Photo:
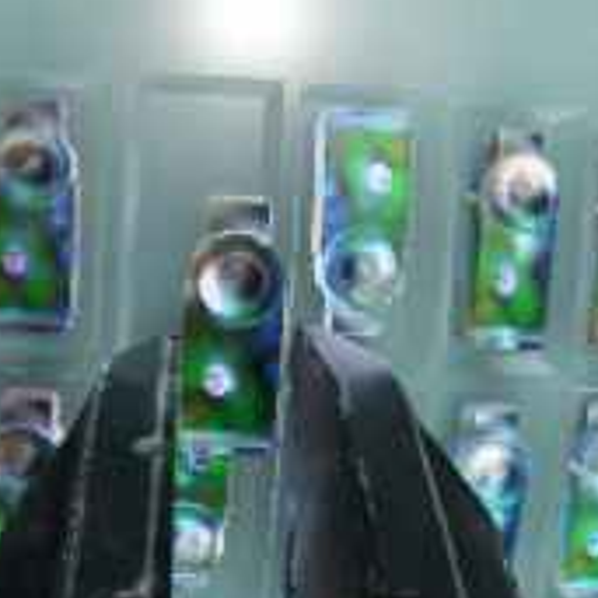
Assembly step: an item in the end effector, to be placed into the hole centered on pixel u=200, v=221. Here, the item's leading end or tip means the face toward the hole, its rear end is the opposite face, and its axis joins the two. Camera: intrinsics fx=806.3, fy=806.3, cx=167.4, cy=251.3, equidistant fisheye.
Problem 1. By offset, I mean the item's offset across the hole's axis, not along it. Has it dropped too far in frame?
Yes
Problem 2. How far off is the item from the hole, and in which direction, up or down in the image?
13 mm down
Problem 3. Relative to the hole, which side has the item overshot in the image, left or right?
Right
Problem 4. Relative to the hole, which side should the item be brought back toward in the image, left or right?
Left
